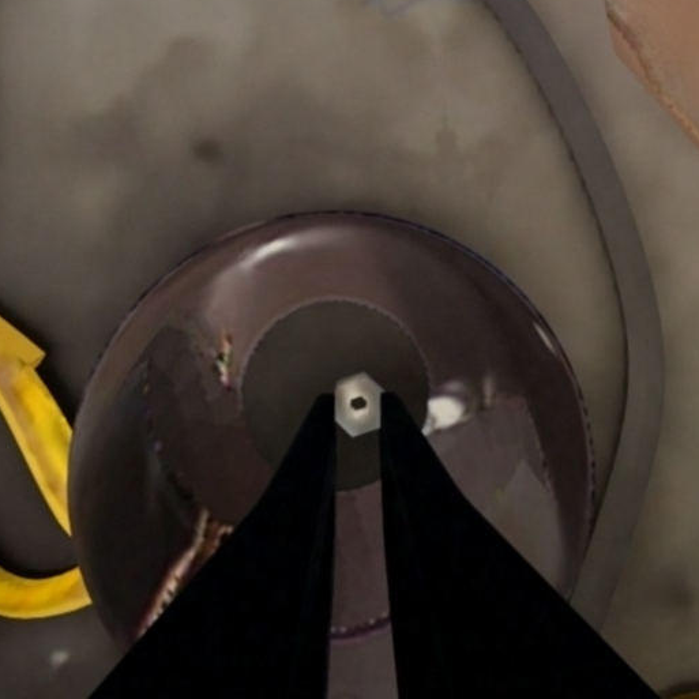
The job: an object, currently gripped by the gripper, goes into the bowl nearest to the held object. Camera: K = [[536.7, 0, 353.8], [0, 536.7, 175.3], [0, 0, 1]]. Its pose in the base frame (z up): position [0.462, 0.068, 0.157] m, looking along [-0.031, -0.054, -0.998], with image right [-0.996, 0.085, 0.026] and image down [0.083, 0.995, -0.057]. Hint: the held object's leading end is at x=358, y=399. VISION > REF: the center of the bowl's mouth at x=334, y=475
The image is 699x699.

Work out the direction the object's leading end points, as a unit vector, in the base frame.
[0.00, 0.07, -1.00]
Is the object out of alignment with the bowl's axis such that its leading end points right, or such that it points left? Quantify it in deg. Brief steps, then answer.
Leading end at x=358, y=399
10 mm back along its center line: x=359, y=416
If it were straight, that would be at x=359, y=419
The difference has a component of 0.3 px left
At about 5.63 px/mm, that's 0.3 / 5.63 = 0.1 mm
Its tail end leans asin(0.1 / 10) = 1° that way, so its leading end points right
Answer: Right, 1 degree
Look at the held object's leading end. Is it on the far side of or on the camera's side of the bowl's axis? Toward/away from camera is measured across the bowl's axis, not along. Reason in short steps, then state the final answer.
Leading end at x=358, y=399, bowl at x=334, y=475
Gap along the axis ≈ 1.9 mm
Pushed straight in, it lands at x=357, y=396
Its miss has a component of 78.4 px towards the camera
Scale that way ≈ 5.16 px/mm
Offset = 78.4 / 5.16 = 15.2 mm
Answer: Camera's side
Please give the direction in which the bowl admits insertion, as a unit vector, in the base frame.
[0.00, 0.00, -1.00]
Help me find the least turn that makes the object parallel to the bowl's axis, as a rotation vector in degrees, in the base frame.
[-4, 0, 0]
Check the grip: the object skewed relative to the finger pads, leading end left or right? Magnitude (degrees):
Left, 1 degree
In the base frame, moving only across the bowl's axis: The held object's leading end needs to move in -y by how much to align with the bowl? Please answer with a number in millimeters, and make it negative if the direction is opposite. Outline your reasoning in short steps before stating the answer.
Move right ≈ -5.1 mm, along [-1.00, 0.06, 0.00]
Move away from the camera ≈ 15.2 mm, along [0.06, 1.00, 0.00]
y: -5.1 × 0.06 + 15.2 × 1.0 = 14.9 mm
Answer: -14.9
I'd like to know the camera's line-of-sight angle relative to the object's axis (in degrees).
16 degrees
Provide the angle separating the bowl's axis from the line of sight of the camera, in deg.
26 degrees
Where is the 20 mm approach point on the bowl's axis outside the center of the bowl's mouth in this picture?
x=332, y=537
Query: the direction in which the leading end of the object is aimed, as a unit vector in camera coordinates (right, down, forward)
[-0.02, 0.12, 0.99]
